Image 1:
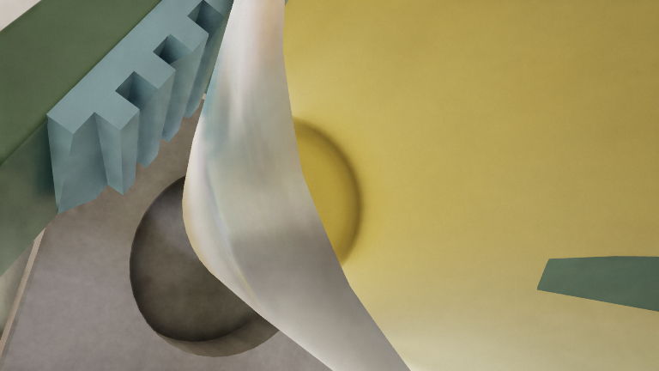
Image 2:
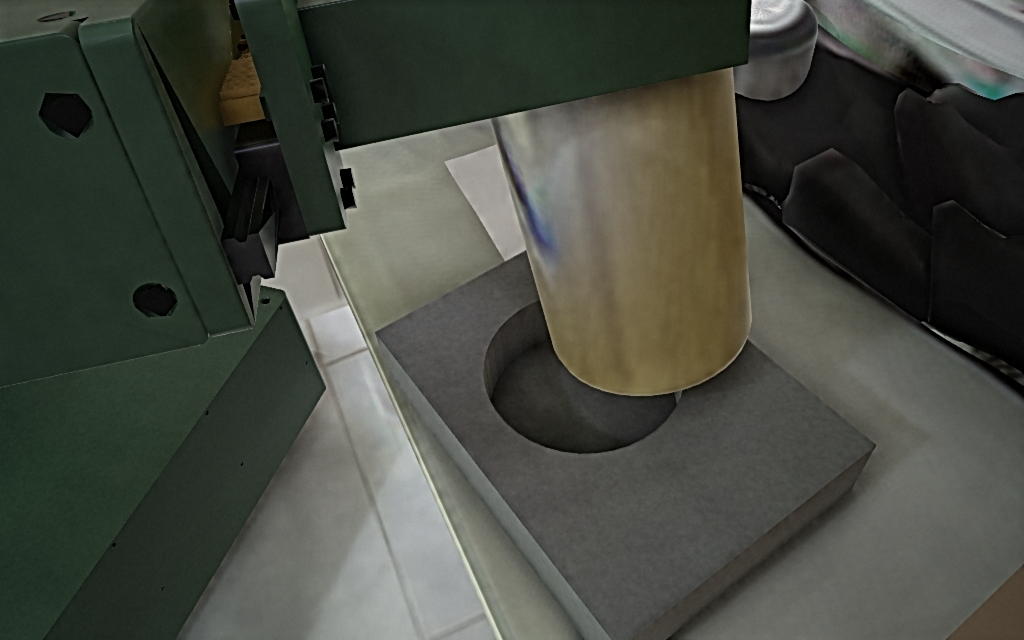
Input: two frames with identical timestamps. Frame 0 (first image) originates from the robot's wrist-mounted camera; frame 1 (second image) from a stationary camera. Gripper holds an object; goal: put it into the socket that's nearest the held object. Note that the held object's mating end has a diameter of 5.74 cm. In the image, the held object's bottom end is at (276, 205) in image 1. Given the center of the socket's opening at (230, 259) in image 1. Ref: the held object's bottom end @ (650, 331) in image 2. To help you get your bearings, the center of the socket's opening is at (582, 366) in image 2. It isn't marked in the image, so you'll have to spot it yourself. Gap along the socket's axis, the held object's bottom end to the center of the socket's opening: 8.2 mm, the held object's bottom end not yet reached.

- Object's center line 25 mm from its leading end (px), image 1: (298, 199)
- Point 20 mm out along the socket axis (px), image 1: (258, 265)
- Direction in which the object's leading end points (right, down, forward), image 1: [-0.33, 0.10, 0.94]
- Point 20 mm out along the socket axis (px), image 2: (582, 322)
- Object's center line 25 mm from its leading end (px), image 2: (639, 261)
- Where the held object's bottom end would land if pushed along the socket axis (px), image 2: (648, 348)
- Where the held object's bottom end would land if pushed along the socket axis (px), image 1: (265, 205)
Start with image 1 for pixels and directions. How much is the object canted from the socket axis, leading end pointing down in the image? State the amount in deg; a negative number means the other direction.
1
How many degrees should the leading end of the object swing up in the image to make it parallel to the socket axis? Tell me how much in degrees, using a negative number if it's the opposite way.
1
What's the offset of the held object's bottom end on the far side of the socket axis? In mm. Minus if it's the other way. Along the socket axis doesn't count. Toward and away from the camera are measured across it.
10.3
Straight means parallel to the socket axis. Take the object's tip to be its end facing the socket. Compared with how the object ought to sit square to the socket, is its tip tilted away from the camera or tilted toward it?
Away from the camera
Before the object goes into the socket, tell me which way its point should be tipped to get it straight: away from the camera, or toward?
Toward
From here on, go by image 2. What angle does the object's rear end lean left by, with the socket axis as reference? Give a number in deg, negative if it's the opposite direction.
11
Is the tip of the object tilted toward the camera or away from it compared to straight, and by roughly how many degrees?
Toward the camera, 10°
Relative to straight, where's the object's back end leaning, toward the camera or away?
It's leaning away from the camera.
